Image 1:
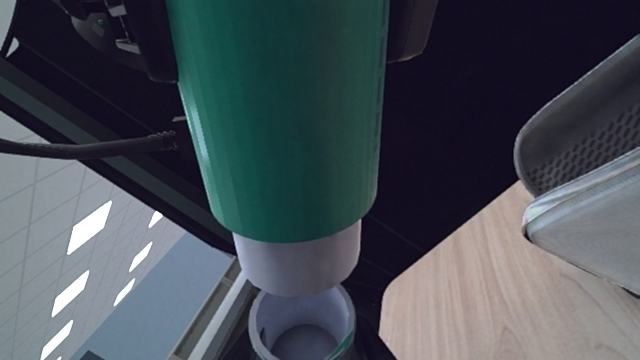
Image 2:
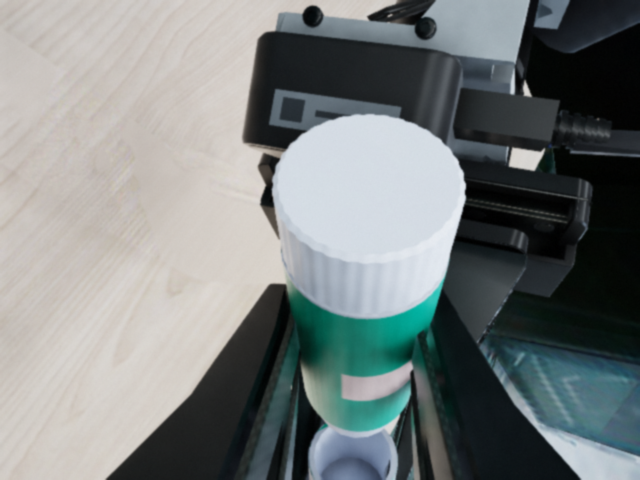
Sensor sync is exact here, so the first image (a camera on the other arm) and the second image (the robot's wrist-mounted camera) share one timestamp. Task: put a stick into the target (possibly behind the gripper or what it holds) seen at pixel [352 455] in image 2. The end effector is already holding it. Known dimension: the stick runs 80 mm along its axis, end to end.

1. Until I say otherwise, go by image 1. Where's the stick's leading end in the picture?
(299,247)
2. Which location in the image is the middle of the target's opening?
(302,314)
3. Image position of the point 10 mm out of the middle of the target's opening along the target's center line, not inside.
(300,292)
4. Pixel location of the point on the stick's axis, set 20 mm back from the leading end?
(289,140)
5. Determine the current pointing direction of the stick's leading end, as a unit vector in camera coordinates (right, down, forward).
[0.03, 0.83, 0.55]
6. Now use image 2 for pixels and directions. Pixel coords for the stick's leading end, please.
(356,395)
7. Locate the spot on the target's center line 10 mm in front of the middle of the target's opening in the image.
(353,440)
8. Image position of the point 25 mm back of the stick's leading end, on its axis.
(358,354)
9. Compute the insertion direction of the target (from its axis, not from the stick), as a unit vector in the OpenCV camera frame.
[0.02, 0.68, 0.73]
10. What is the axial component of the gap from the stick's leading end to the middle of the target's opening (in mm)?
29.5
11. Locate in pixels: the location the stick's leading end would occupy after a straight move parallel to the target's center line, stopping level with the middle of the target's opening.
(353,445)
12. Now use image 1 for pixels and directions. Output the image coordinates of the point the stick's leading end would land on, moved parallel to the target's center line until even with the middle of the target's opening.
(304,326)
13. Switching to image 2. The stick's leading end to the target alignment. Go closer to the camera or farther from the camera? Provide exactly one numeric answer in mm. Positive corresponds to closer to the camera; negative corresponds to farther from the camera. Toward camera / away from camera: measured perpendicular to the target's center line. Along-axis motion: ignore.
2.8
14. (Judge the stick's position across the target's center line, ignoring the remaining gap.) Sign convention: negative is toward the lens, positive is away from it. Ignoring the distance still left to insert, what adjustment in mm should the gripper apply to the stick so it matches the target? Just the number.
-2.8
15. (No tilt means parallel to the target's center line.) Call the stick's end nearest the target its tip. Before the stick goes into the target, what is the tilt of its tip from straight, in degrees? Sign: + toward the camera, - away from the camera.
-9°
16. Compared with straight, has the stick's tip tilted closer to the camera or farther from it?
Farther from the camera.
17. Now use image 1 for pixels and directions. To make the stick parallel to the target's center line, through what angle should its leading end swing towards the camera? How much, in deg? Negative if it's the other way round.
-9
